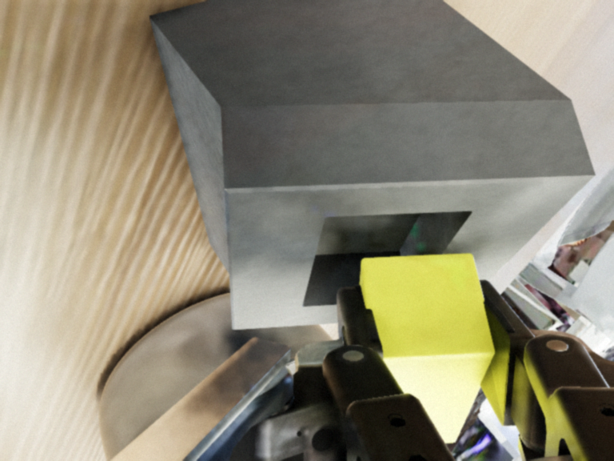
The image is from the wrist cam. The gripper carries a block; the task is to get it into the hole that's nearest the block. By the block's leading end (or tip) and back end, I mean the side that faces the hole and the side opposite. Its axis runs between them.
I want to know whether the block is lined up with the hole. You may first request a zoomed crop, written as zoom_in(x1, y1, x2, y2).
zoom_in(240, 121, 580, 461)
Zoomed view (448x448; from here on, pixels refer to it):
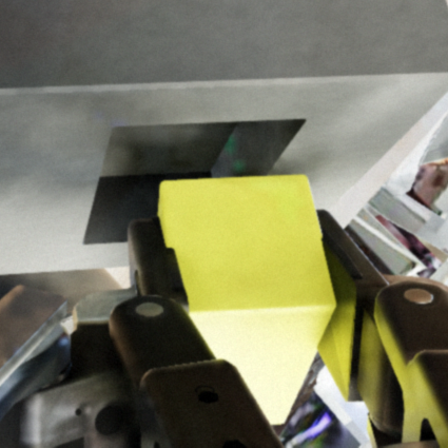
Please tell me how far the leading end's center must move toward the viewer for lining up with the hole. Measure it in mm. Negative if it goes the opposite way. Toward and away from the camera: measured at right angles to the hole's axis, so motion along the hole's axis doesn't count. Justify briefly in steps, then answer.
Leading end at (218, 253), hole at (176, 191)
Gap along the axis ≈ 8.8 mm
Pushed straight in, it lands at (212, 216)
Its miss has a component of 29.7 px away from the viewer
Scale that way ≈ 1.52 px/mm
Offset = 29.7 / 1.52 = 19.5 mm
Final answer: 19.5
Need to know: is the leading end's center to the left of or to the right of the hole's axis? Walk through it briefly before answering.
Leading end at (218, 253), hole at (176, 191)
Gap along the axis ≈ 8.8 mm
Pushed straight in, it lands at (212, 216)
Its miss has a component of 31.6 px to the right
Scale that way ≈ 4.59 px/mm
Offset = 31.6 / 4.59 = 6.9 mm
Final answer: right
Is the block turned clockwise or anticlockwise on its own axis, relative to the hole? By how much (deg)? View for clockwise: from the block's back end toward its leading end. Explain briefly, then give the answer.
Across its leading end, its midline runs from (153, 256) to (283, 250)
Matched to the hole, that would run from (154, 253) to (282, 253)
So it's rolled about 6° anticlockwise
Final answer: anticlockwise, 6°
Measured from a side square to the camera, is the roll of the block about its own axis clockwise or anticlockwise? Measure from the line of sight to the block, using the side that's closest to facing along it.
clockwise
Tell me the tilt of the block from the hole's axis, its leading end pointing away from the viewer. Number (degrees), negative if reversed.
14
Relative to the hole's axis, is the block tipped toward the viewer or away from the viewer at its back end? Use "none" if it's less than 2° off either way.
toward
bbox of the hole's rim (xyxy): [81, 118, 308, 244]
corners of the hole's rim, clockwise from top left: (112, 126), (308, 118), (221, 236), (81, 244)
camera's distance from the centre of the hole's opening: 17.5 cm
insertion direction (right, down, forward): [-0.09, -0.91, 0.41]
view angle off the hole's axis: 70°
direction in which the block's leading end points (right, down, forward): [-0.04, -0.78, 0.62]
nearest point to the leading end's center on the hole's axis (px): (182, 231)
